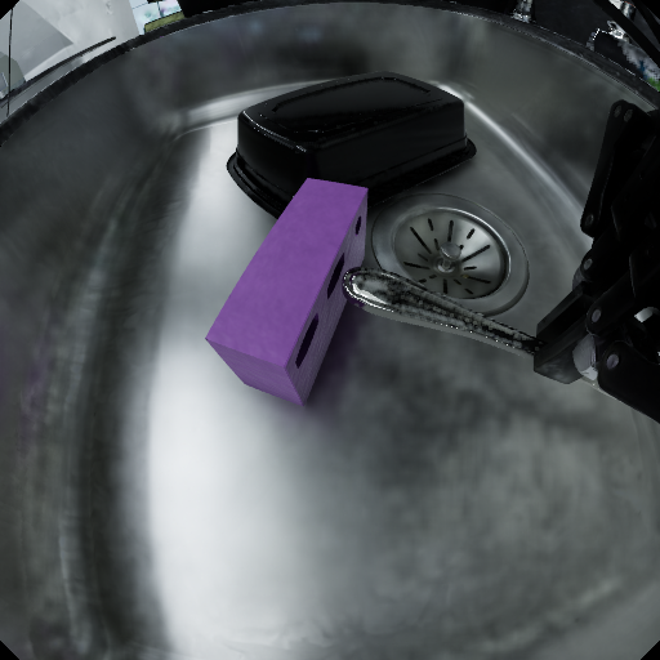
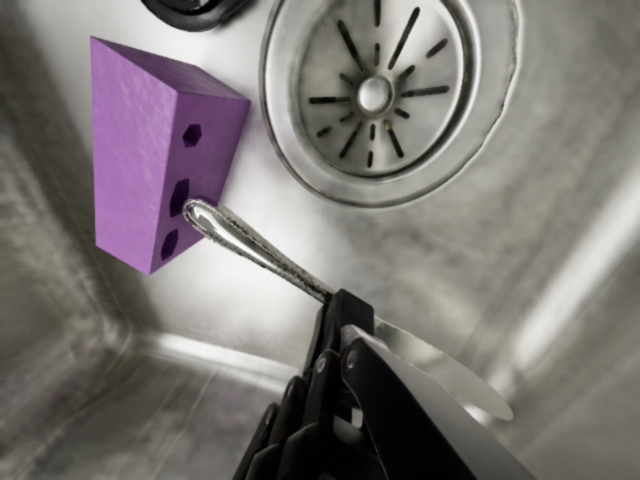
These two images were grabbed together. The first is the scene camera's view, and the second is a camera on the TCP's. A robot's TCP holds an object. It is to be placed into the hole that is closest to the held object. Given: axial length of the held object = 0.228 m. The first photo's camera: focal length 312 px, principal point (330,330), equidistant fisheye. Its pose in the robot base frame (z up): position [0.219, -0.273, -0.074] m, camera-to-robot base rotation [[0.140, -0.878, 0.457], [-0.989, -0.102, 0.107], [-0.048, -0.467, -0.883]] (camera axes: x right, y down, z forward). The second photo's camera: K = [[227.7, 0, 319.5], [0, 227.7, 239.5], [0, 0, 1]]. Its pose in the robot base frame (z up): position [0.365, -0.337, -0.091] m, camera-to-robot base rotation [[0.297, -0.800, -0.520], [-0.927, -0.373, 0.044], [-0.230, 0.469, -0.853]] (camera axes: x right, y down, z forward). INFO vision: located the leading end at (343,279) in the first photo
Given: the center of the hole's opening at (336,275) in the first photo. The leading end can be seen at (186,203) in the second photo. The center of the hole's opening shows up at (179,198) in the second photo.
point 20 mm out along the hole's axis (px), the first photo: (380,286)
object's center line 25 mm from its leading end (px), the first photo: (398,297)
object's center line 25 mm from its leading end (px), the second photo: (228,230)
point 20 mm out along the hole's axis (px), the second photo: (214,219)
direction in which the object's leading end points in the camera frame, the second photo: [-0.82, -0.56, -0.11]
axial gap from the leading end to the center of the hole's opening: 3.4 mm
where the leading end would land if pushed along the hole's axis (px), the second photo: (180,199)
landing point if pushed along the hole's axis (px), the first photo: (335,277)
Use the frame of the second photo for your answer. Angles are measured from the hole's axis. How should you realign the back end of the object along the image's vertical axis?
Tilt it up
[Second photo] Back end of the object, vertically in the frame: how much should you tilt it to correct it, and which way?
2°, up
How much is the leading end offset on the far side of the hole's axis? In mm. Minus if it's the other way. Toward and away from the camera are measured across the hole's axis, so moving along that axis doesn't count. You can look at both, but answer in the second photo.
1.0
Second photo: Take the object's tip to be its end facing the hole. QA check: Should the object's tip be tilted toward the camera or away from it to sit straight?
The tip should be tilted 3° away from the camera.
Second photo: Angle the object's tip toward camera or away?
away
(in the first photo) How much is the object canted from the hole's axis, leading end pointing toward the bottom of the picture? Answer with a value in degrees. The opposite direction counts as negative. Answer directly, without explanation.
-3
